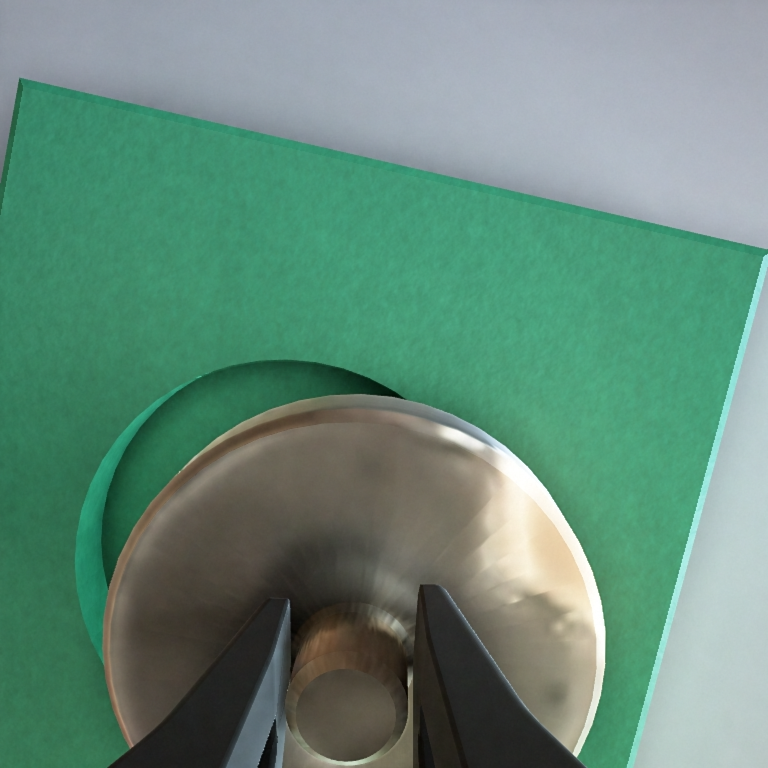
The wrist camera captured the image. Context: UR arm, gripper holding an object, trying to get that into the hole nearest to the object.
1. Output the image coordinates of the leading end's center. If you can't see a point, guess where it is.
(357, 616)
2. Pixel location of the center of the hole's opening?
(284, 568)
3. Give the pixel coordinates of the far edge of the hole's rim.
(238, 762)
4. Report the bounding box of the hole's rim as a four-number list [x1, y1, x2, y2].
[76, 360, 493, 767]
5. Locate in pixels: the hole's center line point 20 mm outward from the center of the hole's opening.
(267, 612)
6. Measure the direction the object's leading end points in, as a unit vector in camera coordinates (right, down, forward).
[0.02, -0.16, 0.99]
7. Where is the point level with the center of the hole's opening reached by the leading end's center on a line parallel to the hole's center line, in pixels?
(360, 585)
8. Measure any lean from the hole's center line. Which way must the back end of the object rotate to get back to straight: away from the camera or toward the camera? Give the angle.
Toward the camera, 4°
